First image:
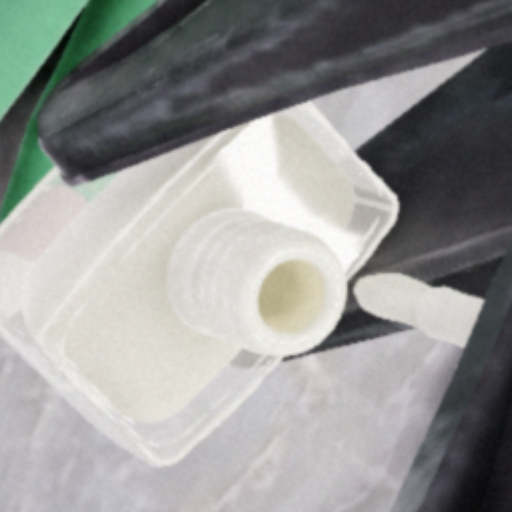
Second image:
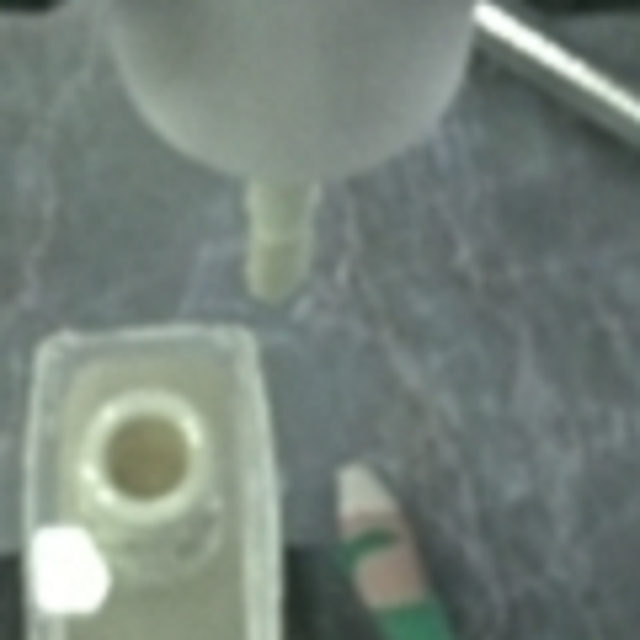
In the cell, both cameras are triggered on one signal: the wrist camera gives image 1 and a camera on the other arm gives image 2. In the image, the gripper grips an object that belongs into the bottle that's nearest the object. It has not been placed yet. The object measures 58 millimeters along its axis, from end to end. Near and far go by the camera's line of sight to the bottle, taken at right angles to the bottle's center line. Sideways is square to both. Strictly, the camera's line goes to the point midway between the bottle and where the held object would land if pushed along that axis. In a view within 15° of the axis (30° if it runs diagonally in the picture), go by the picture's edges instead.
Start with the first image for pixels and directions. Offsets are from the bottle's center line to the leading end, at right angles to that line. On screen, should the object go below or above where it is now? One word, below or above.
below
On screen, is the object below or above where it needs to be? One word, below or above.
above
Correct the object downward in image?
Yes
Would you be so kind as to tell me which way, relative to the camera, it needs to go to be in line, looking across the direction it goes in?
Away from the camera
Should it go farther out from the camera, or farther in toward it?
Farther out from the camera, 8.6 mm.
